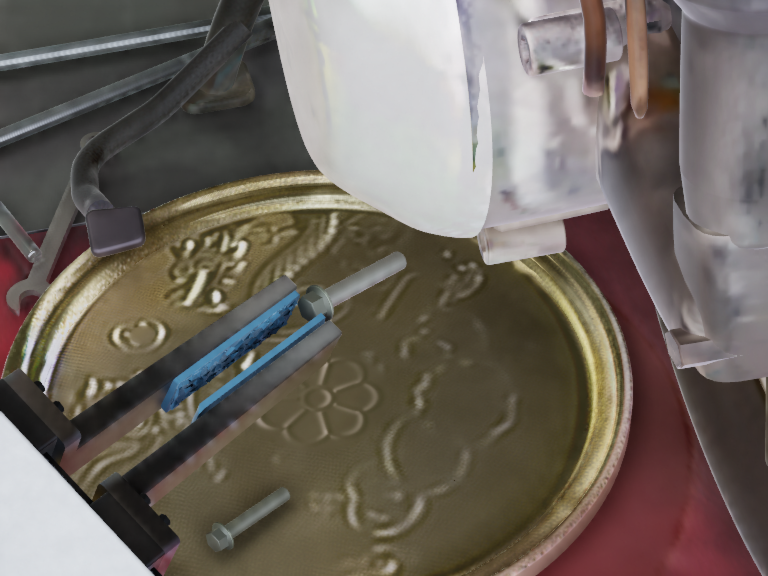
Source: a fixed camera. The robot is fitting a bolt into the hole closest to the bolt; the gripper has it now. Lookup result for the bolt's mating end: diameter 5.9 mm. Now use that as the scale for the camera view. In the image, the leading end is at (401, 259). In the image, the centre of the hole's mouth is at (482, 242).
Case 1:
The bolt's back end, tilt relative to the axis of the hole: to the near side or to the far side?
Near side
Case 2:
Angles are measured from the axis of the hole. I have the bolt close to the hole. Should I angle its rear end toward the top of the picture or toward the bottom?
Top
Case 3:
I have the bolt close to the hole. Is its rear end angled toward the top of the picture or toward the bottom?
Bottom
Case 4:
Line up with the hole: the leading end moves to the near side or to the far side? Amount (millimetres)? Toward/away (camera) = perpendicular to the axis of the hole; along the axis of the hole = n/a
Far side, 8.9 mm
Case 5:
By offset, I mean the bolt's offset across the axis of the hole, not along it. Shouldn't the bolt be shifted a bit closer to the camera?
No
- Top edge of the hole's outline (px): (480, 232)
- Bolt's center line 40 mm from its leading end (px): (306, 310)
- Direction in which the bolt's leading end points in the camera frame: [0.73, -0.40, 0.56]
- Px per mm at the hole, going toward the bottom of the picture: 3.1
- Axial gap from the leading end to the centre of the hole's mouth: 28.6 mm
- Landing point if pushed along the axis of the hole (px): (488, 242)
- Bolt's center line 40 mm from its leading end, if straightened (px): (277, 283)
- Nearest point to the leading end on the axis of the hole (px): (396, 258)
